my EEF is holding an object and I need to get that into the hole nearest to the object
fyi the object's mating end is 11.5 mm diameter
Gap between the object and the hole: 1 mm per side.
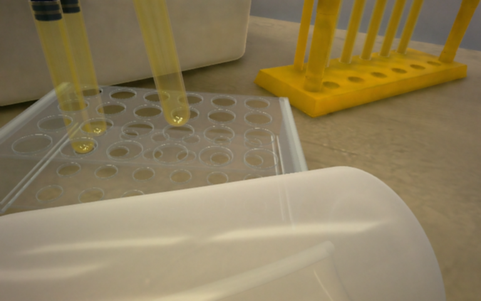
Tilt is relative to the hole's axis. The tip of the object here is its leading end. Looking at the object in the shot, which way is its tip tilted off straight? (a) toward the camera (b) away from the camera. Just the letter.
a

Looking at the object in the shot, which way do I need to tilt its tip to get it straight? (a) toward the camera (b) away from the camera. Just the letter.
b

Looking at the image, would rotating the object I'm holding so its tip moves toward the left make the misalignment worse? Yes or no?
No

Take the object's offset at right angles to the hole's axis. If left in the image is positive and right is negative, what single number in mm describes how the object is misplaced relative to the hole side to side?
-1 mm

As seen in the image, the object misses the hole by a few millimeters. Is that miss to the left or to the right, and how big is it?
To the right, 1 mm

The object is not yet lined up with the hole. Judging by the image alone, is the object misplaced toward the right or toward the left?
Toward the right
